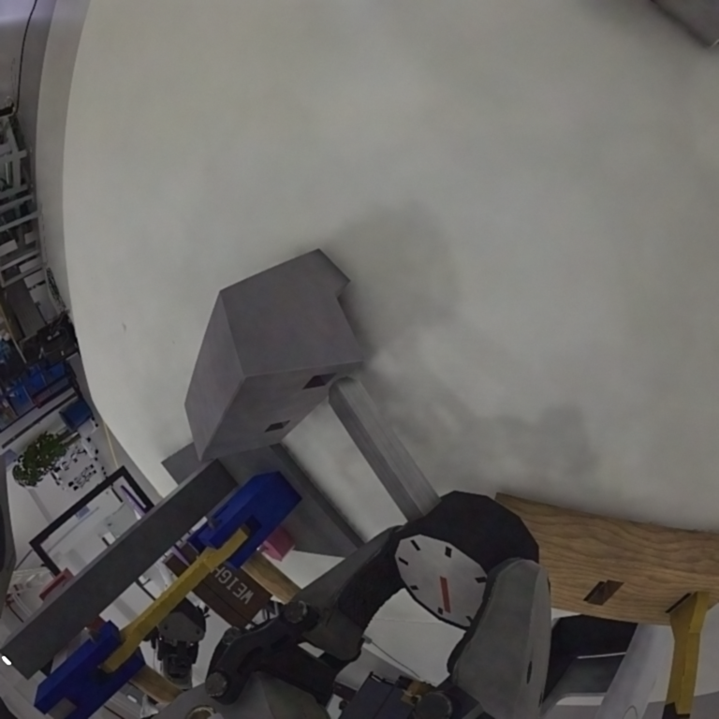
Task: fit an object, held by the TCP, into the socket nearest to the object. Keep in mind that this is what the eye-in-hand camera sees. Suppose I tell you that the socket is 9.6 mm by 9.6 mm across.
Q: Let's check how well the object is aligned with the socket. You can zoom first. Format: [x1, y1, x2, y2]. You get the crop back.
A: [250, 320, 400, 470]
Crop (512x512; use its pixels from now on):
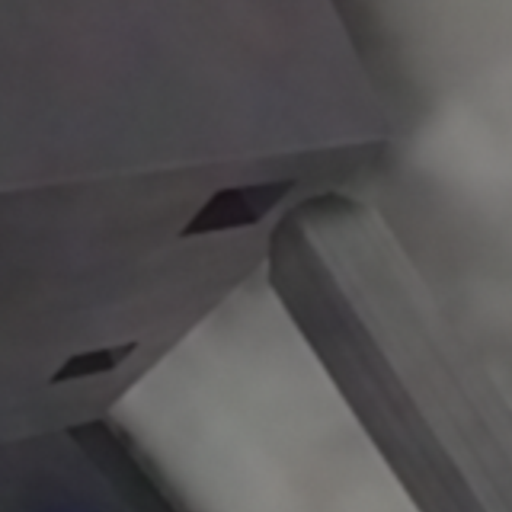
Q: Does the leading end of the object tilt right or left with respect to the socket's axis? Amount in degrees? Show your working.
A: Leading end at [298, 210]
30 mm back along its center line: [476, 476]
If it were straight, that would be at [426, 503]
The difference has a component of 56.5 px right
At about 11.11 px/mm, that's 56.5 / 11.11 = 5.1 mm
Its back end leans asin(5.1 / 30) = 10° that way, so its leading end points left
Answer: left, 10°
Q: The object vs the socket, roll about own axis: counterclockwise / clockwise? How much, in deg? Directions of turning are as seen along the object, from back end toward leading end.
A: counterclockwise, 4°
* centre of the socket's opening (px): [238, 207]
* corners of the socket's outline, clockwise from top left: [218, 190], [301, 177], [256, 223], [176, 237]
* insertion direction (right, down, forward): [-0.40, -0.86, 0.33]
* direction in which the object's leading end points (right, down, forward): [-0.55, -0.79, 0.28]
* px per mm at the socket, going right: 10.3
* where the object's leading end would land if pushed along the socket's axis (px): [286, 183]
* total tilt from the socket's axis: 10°
